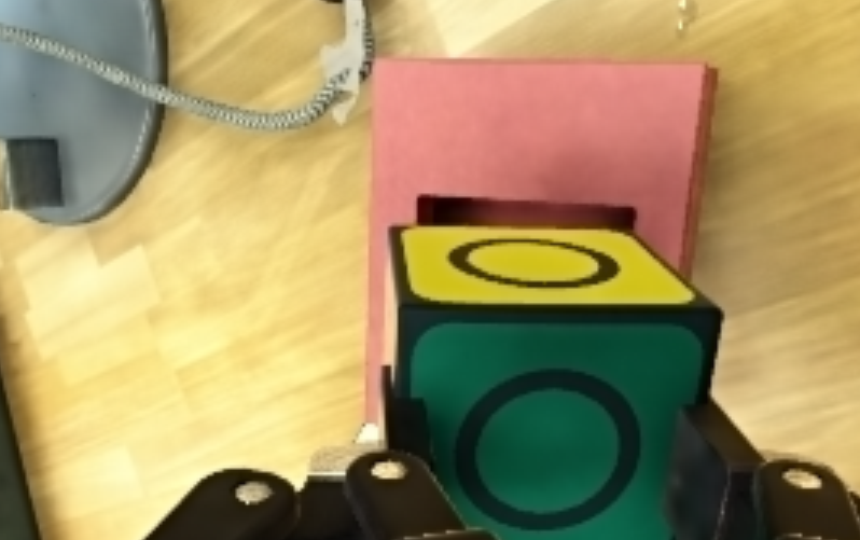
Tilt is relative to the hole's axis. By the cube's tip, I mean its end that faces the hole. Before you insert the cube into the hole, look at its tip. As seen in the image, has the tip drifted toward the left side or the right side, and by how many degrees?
The left side, 17.2 degrees
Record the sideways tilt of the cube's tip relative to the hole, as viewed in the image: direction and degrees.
Left, 17.2°
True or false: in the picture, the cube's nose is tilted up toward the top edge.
True
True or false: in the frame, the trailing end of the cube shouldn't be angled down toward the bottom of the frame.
True
